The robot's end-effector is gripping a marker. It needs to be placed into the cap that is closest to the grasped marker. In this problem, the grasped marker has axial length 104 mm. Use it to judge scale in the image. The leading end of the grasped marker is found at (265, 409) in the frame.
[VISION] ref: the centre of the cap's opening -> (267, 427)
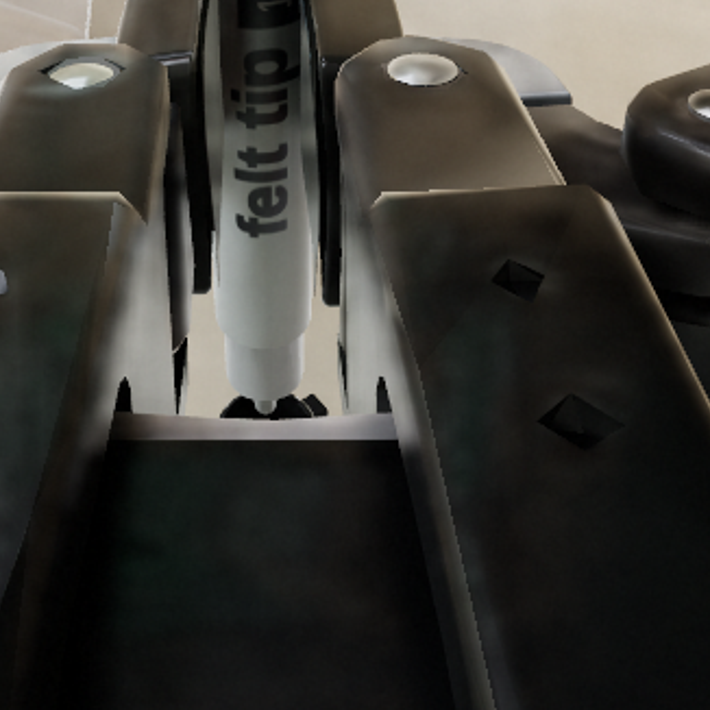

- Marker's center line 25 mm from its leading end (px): (262, 259)
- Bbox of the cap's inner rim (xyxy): [223, 390, 311, 466]
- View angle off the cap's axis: 38 deg
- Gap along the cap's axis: 3.2 mm
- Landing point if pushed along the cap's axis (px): (265, 427)

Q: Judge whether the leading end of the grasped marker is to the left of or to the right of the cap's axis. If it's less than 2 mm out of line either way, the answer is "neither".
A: neither
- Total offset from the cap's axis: 0.2 mm
